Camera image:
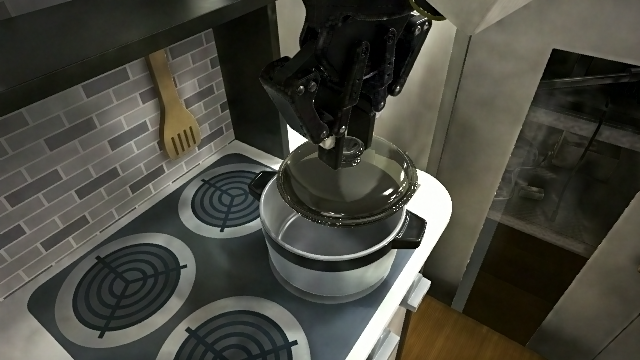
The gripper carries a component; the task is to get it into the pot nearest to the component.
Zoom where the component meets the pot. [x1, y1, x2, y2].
[200, 50, 490, 340]
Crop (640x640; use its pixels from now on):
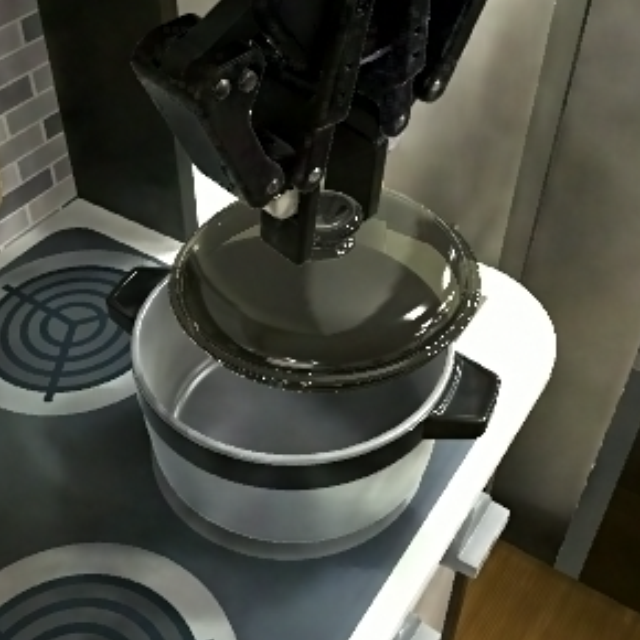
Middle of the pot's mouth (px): (291, 330)
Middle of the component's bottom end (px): (322, 290)
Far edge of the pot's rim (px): (294, 236)
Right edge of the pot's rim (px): (446, 332)
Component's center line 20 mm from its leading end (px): (322, 250)
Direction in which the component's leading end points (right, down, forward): [0.06, 0.77, 0.64]
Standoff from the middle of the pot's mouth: 7.7 mm
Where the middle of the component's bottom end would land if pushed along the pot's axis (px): (322, 305)
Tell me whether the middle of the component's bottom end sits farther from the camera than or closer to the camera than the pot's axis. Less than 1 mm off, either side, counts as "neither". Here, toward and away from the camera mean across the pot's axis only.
Farther
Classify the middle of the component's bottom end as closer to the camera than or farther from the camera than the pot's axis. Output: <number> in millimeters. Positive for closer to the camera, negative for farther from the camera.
-14.7
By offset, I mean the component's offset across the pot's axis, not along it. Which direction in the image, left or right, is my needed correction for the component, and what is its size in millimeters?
Left, 12.1 mm
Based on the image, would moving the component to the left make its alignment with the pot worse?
No
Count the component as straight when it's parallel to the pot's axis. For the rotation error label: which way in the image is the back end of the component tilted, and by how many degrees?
Left, 2°
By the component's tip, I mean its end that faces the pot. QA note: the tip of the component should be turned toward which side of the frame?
Left
